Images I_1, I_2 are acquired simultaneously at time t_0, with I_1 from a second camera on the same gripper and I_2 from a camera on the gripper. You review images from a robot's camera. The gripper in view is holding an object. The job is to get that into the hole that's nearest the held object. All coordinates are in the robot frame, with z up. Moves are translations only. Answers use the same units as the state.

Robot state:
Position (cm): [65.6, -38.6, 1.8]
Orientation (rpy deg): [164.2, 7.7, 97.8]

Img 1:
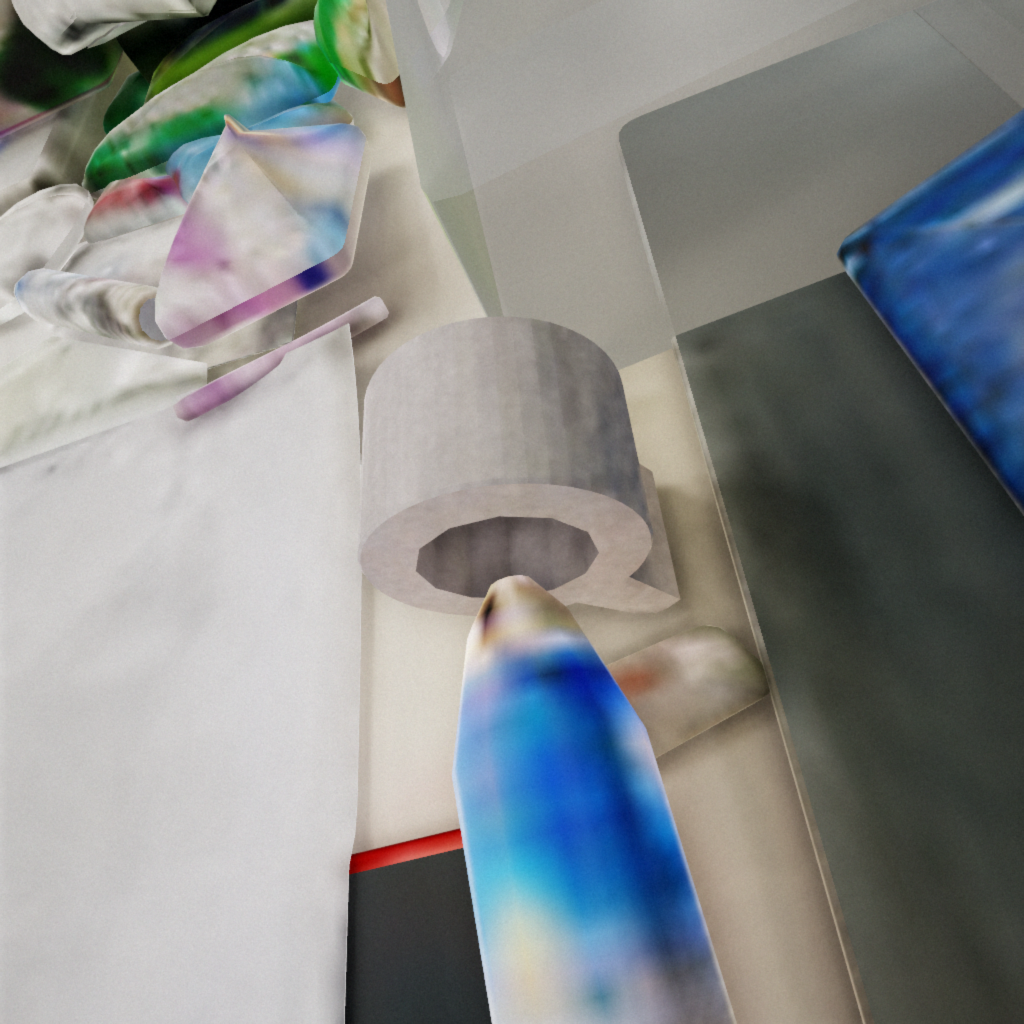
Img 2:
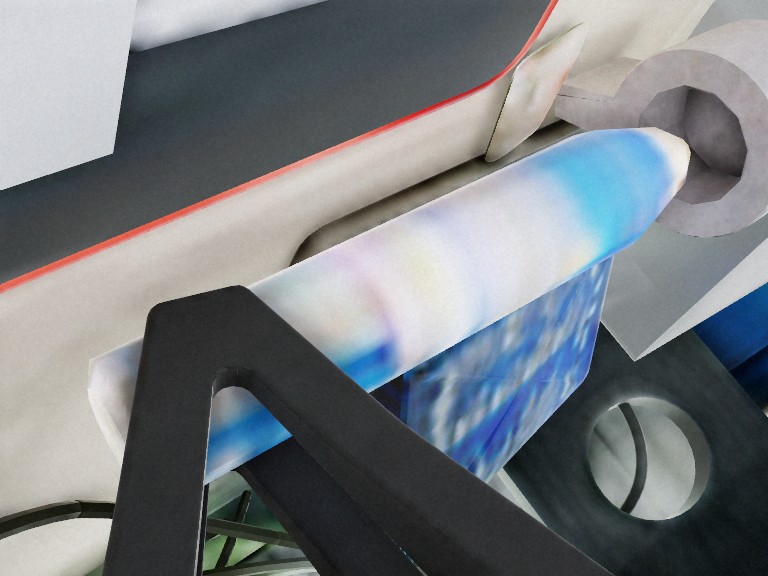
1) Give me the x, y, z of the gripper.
[65.6, -38.6, 1.8]
